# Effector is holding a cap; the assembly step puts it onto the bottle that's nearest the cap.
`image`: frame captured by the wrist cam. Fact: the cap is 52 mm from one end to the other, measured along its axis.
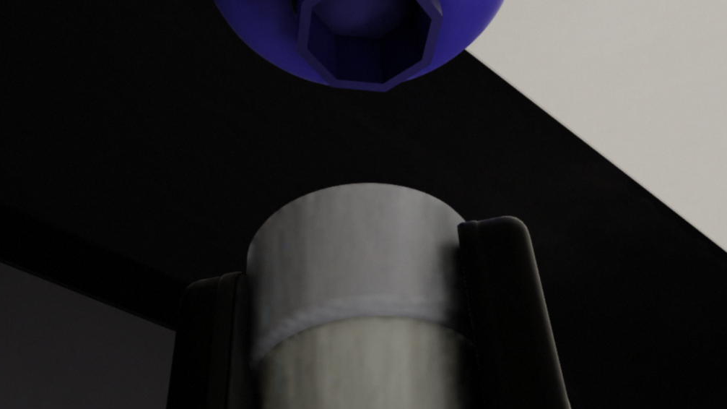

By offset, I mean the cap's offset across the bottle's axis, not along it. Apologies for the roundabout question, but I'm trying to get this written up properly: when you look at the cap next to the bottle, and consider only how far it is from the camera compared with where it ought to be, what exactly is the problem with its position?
It's too far from the camera
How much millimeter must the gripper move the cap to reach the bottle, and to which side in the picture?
2.7 mm to the right
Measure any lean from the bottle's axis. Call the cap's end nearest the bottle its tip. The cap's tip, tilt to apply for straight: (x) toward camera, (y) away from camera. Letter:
y
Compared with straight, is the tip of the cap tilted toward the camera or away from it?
The tip is tilted 2.8° toward the camera.
